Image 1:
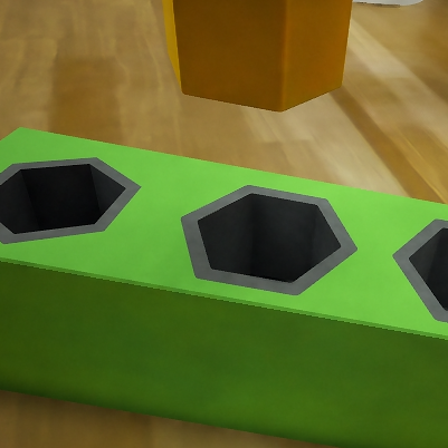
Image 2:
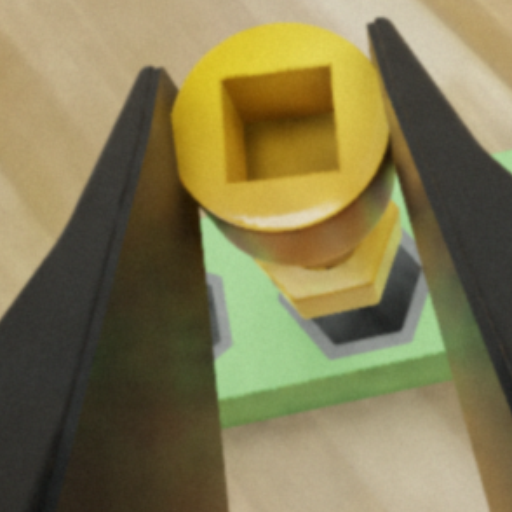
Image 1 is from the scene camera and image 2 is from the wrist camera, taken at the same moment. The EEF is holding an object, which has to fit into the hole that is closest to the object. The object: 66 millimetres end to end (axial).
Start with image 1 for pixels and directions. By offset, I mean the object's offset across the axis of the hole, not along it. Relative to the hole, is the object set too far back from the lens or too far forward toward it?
Too far forward toward the lens, 1.6 mm.
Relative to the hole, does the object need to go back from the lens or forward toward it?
Back from the lens, 1.6 mm.
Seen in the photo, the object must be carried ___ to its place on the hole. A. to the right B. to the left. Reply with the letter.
A
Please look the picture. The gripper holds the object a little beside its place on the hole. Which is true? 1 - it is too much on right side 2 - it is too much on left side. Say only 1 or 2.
2
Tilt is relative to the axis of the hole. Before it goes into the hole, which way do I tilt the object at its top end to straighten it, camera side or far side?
Far side
